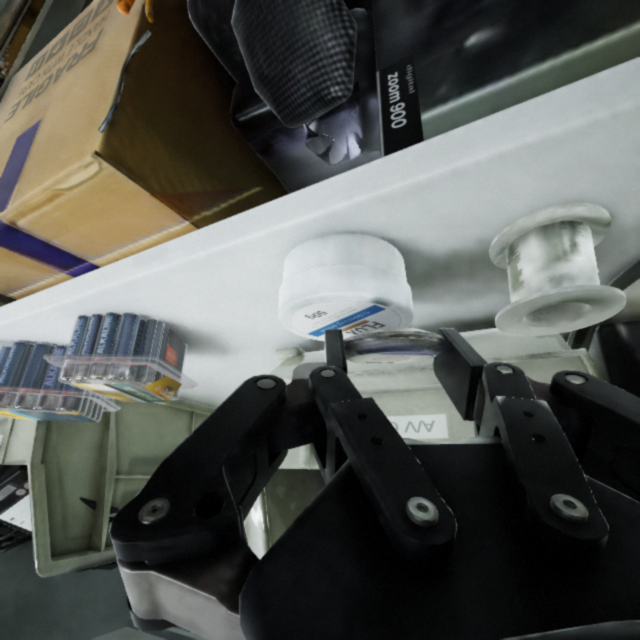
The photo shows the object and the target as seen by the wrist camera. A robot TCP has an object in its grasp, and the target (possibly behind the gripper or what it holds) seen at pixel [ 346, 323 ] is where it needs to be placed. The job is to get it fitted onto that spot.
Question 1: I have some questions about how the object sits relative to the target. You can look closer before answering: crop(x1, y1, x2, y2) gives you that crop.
crop(230, 140, 580, 490)
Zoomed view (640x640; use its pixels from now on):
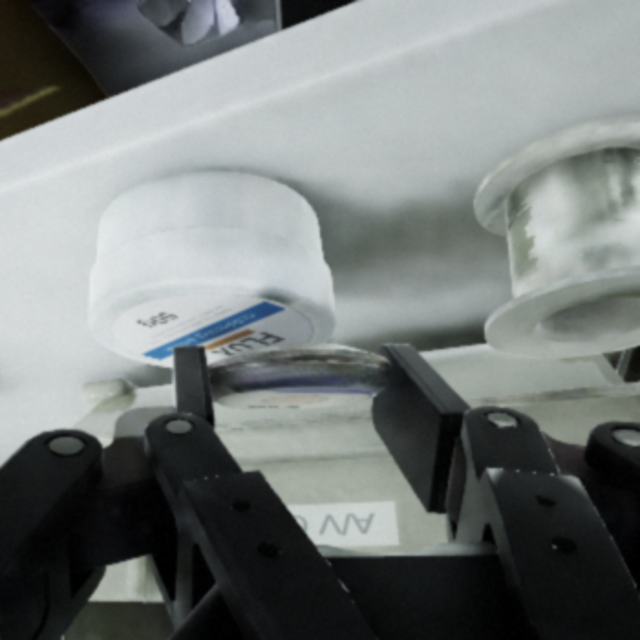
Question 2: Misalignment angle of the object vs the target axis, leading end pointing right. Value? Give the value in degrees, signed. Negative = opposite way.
-1
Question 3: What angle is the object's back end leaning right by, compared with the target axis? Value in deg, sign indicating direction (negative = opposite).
1
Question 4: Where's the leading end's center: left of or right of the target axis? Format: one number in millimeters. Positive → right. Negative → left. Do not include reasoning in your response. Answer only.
18.4
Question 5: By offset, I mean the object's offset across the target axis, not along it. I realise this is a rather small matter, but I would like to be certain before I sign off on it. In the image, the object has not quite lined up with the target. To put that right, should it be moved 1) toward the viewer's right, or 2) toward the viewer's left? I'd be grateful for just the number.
2
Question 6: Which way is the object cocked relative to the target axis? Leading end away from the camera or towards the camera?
Towards
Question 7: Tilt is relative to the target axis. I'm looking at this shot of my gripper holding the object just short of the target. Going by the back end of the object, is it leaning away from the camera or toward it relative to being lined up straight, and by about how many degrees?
Away from the camera, 9°
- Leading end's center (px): (291, 354)
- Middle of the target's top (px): (212, 335)
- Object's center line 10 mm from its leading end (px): (294, 397)
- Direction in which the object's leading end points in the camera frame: [-0.02, -0.97, 0.25]
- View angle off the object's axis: 78 deg
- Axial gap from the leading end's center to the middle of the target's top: 5.8 mm
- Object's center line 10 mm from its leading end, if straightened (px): (293, 395)
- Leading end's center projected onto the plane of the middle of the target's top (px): (290, 331)
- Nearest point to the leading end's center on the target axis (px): (212, 358)
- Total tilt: 9 deg
